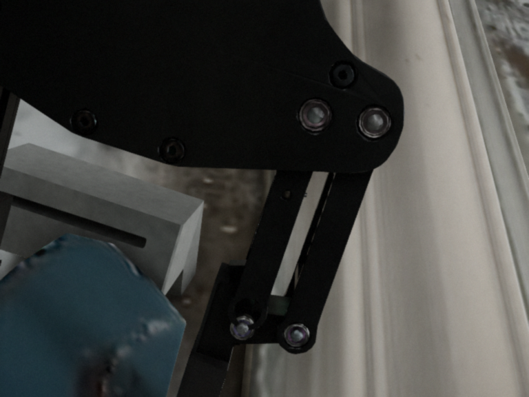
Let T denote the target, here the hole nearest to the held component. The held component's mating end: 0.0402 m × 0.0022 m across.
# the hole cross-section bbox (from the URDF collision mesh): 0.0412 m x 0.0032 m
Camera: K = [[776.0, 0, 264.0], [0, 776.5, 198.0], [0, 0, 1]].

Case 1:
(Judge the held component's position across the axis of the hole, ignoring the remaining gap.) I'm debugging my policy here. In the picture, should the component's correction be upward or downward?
Upward
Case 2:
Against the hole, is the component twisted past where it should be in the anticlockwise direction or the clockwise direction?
clockwise
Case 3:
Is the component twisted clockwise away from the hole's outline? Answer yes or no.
Yes
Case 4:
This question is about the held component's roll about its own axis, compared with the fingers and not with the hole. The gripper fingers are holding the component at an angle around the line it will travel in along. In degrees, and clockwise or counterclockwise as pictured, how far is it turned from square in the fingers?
29 degrees, clockwise
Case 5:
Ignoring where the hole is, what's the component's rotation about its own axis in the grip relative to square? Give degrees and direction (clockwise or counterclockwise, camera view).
29° clockwise
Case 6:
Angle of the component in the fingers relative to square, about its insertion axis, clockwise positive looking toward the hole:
+29°
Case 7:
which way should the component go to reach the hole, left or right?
left
